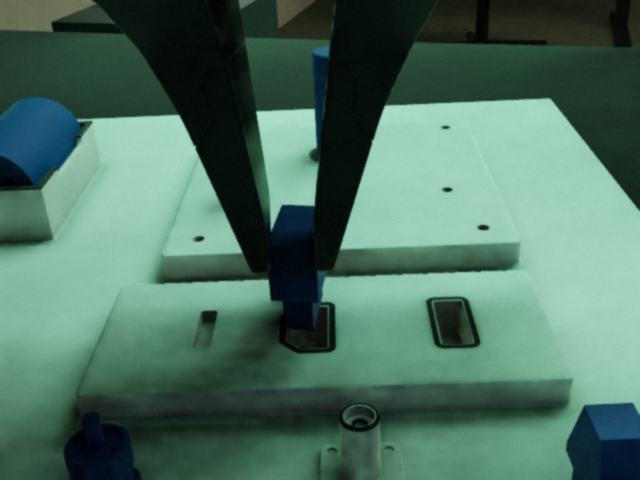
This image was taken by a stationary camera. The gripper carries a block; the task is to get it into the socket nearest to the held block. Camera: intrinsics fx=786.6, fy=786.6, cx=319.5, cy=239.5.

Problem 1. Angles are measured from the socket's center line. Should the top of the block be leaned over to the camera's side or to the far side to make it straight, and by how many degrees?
To the far side, 2 degrees.
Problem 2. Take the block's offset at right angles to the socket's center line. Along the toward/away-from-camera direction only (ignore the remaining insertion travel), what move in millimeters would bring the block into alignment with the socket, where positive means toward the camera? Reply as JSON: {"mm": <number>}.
{"mm": 6}
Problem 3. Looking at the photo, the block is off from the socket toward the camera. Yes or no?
No
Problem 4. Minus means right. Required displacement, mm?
-1 mm
